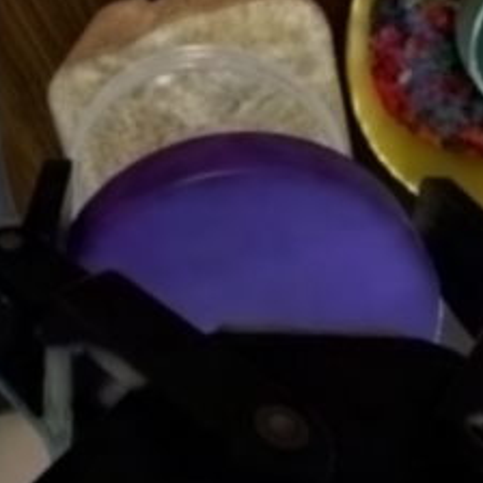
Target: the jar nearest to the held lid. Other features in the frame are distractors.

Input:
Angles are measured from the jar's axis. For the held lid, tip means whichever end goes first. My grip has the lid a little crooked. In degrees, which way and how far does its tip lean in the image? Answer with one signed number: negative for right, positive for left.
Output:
4°
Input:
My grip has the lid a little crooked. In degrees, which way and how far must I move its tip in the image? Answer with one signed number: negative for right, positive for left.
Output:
-4°
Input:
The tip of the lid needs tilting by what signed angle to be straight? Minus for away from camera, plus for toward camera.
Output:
-5°
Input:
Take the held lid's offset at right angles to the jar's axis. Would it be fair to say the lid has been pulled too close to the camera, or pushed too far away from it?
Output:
pushed
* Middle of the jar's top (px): [207, 201]
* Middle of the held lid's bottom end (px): [236, 297]
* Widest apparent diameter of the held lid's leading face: 366 px
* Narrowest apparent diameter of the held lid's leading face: 294 px
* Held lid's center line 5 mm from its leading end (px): [238, 310]
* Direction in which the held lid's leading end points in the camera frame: [-0.01, -0.44, 0.90]
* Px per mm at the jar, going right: 3.3
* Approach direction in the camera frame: [0.06, -0.36, 0.93]
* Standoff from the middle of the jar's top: 36.0 mm
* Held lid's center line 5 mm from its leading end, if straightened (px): [237, 309]
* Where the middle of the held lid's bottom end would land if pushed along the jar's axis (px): [228, 226]
